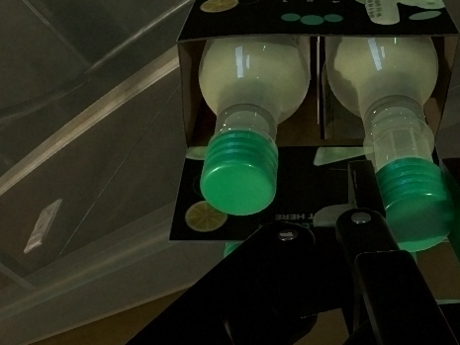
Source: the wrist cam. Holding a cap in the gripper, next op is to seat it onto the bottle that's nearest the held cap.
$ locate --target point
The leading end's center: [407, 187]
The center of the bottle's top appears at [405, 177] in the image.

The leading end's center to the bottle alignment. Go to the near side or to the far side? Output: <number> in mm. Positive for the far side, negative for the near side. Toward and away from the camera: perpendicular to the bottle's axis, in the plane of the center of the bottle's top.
-0.2
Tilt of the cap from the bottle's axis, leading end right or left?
left
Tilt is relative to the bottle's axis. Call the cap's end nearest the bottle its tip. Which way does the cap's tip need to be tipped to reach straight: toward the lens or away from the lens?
Toward the lens, by 4.6°.
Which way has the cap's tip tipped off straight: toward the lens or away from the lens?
Away from the lens, by 4.6°.
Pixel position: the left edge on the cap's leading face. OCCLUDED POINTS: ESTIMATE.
[368, 195]
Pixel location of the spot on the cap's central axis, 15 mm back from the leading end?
[414, 219]
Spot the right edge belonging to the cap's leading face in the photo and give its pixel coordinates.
[445, 179]
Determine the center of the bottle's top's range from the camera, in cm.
17.3 cm
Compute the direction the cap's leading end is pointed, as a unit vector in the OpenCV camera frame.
[0.01, -0.65, 0.76]
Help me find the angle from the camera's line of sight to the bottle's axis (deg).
44.3°
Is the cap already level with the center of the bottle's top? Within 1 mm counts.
no
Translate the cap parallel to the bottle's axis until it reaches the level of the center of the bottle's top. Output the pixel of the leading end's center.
[405, 177]
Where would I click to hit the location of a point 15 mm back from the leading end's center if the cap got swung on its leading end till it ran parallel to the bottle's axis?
[413, 222]
